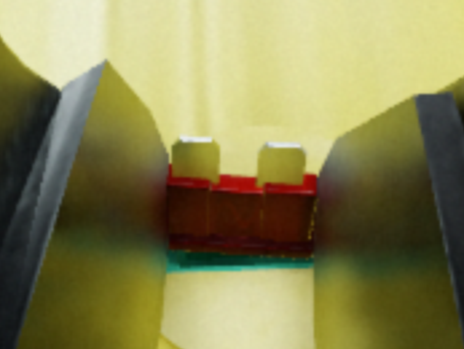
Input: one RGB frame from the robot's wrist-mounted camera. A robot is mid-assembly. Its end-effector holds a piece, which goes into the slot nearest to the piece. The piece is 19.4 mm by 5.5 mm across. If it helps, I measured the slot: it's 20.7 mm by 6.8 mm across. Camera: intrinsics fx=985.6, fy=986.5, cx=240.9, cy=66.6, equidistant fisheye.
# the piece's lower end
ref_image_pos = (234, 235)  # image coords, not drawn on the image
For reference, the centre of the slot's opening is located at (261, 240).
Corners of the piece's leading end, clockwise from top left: (156, 211), (313, 221), (313, 260), (152, 249)
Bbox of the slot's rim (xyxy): [176, 212, 347, 267]
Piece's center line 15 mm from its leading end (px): (238, 165)
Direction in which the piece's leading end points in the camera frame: [-0.04, 0.65, 0.76]
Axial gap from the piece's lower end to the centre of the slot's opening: 1.9 mm
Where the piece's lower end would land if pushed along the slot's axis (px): (234, 242)
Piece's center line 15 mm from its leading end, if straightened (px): (225, 171)
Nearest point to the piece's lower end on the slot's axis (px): (260, 233)
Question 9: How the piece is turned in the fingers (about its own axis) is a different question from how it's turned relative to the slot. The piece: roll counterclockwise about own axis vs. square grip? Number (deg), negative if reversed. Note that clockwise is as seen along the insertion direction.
-1.1
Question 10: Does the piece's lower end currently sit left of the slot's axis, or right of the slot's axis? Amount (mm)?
Left, 3.2 mm
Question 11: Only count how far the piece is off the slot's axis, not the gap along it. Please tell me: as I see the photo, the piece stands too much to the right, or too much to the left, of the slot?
Too much to the left
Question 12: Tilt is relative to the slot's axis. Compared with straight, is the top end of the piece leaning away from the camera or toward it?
Away
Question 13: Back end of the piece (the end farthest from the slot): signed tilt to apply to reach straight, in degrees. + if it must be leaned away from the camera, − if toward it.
-2.5°
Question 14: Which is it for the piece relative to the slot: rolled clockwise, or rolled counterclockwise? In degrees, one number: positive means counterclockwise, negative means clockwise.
-3.8
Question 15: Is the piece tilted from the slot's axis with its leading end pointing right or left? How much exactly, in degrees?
Left, 5.5 deg
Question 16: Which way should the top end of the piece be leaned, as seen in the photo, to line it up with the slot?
Left
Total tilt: 6.1 deg
